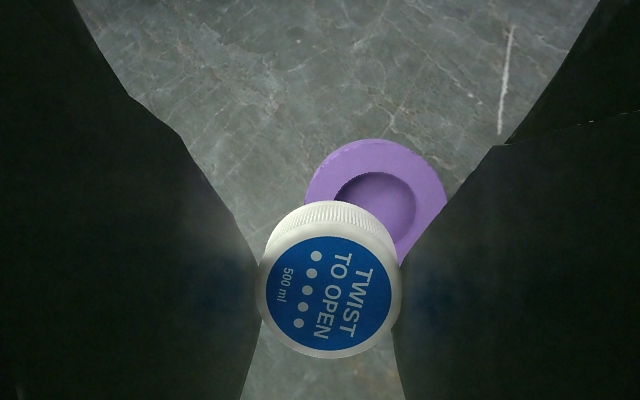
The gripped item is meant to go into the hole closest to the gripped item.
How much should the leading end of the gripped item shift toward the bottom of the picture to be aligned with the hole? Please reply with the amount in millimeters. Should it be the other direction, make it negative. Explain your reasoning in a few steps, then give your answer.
Leading end at (330,263), hole at (375,215)
Gap along the axis ≈ 58.7 mm
Pushed straight in, it lands at (334,205)
Its miss has a component of 10.4 px toward the top of the picture
Scale that way ≈ 2.62 px/mm
Offset = 10.4 / 2.62 = 4.0 mm
So: 4.0
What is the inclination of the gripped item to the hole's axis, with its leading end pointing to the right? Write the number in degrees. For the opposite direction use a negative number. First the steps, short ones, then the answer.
Leading end at (330,263)
10 mm back along its center line: (329,282)
If it were straight, that would be at (328,281)
The difference has a component of 0.2 px to the right
At about 4.76 px/mm, that's 0.2 / 4.76 = 0.0 mm
Its tail end leans asin(0.0 / 10) = 0° that way
So: 0
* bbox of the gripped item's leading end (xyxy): [265, 200, 396, 322]
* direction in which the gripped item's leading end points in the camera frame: [0.05, -0.25, 0.97]
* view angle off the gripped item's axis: 23°
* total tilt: 2°
